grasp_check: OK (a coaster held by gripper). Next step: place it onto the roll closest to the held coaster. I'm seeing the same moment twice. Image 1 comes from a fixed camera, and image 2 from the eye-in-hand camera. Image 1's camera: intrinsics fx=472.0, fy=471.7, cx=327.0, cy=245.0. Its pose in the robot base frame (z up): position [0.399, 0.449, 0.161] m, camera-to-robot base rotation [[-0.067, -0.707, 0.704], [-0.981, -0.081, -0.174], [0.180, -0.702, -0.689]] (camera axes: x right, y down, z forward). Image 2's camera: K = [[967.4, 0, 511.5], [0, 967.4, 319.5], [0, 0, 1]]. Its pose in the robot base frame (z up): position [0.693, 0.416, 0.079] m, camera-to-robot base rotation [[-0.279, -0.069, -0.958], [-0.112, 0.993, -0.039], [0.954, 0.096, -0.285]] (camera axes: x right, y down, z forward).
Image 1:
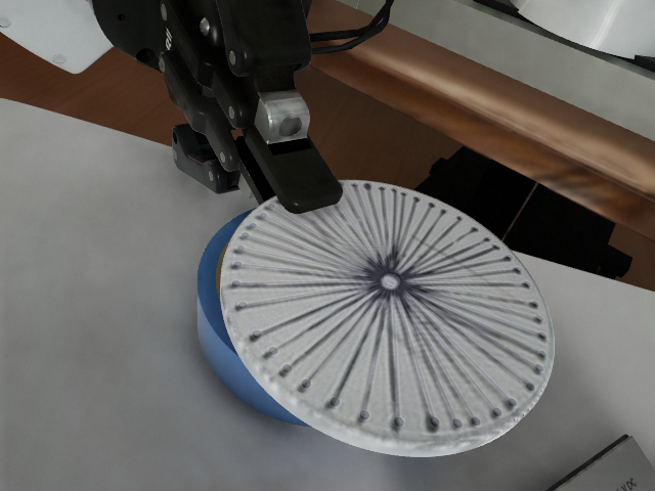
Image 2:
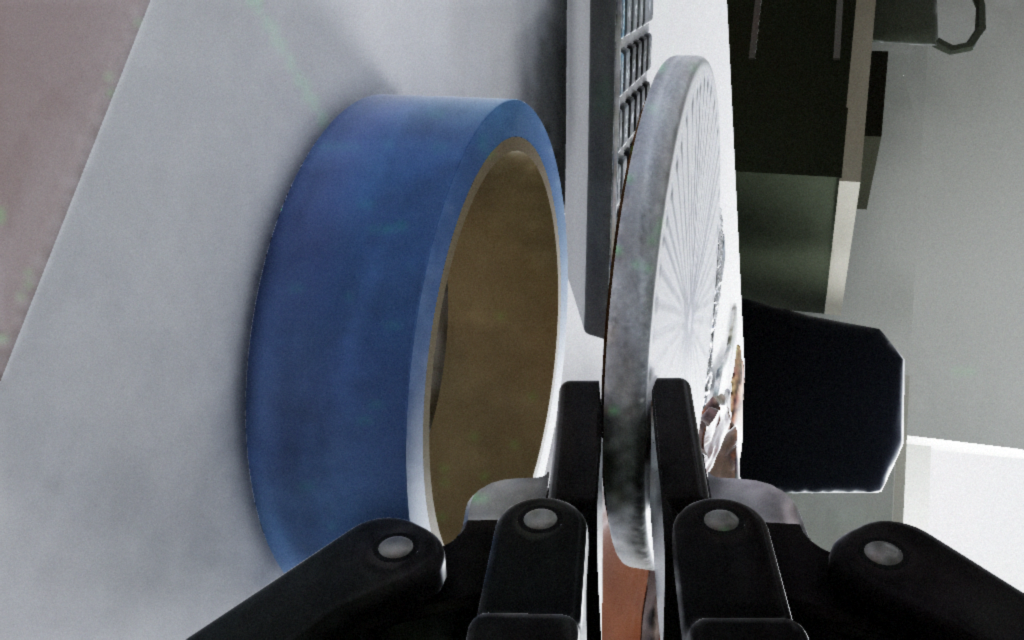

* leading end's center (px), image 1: [385, 295]
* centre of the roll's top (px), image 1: [326, 277]
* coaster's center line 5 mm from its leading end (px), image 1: [389, 285]
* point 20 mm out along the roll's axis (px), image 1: [336, 240]
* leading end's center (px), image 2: [652, 312]
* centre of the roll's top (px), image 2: [505, 360]
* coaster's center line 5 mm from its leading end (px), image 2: [676, 314]
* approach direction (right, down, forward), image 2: [-0.95, -0.10, 0.28]
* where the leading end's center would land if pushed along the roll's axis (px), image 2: [547, 302]
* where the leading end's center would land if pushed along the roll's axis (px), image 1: [368, 336]
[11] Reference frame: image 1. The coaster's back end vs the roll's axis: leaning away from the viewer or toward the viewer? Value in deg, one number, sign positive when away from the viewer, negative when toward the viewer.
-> +1
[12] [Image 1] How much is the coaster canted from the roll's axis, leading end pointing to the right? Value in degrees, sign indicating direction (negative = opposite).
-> 0
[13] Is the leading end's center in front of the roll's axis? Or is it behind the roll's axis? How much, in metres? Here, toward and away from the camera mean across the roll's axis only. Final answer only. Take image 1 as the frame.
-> 0.0199 m in front
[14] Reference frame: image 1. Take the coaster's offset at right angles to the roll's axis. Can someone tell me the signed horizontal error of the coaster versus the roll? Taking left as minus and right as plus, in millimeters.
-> +21.5 mm
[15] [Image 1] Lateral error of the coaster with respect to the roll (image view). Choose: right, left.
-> Right
